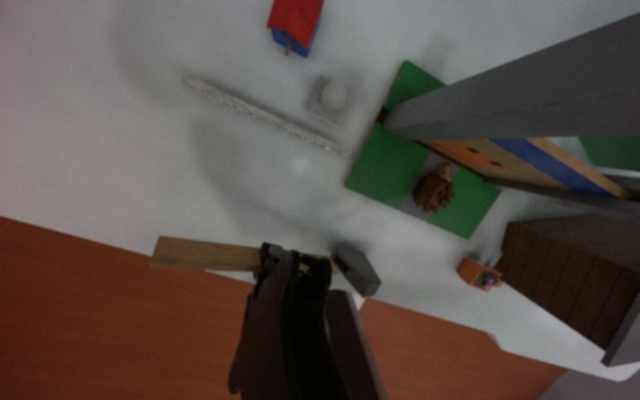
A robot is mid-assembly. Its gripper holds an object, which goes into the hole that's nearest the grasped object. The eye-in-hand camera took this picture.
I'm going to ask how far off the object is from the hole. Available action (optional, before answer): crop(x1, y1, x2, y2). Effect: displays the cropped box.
crop(300, 210, 400, 310)
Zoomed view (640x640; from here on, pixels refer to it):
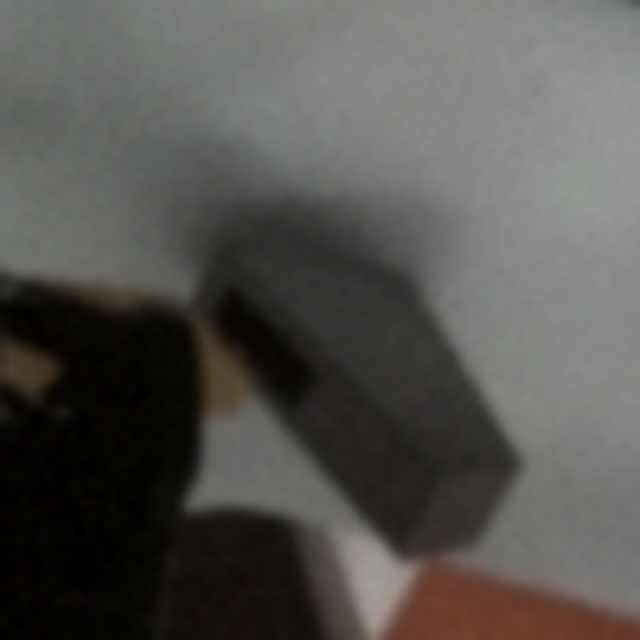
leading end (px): (204, 353)
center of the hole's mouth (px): (260, 344)
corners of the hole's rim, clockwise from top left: (229, 279), (316, 373), (294, 414), (210, 318)
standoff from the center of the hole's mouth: 21.8 mm
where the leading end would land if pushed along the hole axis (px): (291, 347)
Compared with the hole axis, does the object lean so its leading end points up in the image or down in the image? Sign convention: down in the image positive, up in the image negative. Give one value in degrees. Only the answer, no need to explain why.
6
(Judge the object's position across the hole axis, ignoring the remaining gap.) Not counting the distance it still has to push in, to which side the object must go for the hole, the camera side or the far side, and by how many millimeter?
To the far side, 7.4 mm.
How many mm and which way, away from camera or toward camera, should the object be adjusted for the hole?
7.4 mm away from the camera.
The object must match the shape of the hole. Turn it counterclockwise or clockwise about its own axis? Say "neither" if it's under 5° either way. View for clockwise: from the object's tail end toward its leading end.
neither
